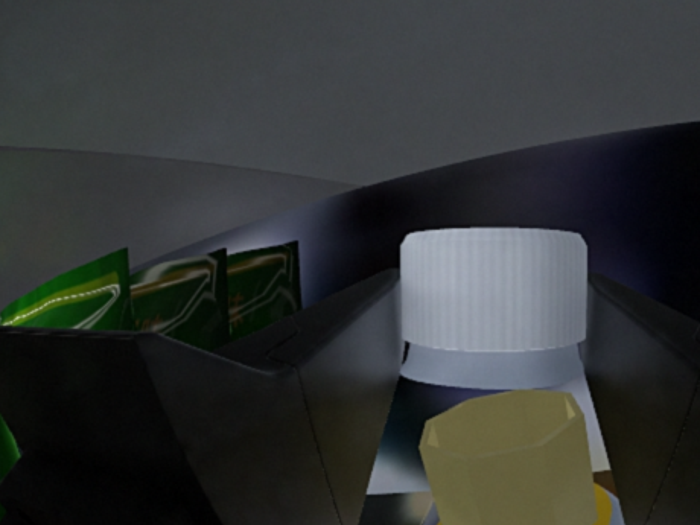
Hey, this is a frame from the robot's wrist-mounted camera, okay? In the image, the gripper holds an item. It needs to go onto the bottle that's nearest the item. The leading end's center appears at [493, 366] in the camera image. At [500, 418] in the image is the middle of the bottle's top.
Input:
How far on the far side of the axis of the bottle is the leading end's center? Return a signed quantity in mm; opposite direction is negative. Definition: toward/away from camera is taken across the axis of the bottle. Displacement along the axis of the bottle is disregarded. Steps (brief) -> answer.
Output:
Leading end at [493, 366], bottle at [500, 418]
Gap along the axis ≈ 6.7 mm
Pushed straight on, it lands at [500, 397]
Its miss has a component of 20.8 px farther from the camera
Scale that way ≈ 1.79 px/mm
Offset = 20.8 / 1.79 = 11.6 mm
Answer: 11.6
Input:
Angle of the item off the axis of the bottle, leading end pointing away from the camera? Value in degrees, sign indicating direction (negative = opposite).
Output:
-4
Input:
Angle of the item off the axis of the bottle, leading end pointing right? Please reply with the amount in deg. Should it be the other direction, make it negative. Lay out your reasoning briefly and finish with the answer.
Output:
Leading end at [493, 366]
20 mm back along its center line: [493, 267]
If it were straight, that would be at [473, 269]
The difference has a component of 20.3 px right
At about 5.07 px/mm, that's 20.3 / 5.07 = 4.0 mm
Its upper end leans asin(4.0 / 20) = 12° that way, so its leading end points left
Answer: -12
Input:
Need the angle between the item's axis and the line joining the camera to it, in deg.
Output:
78
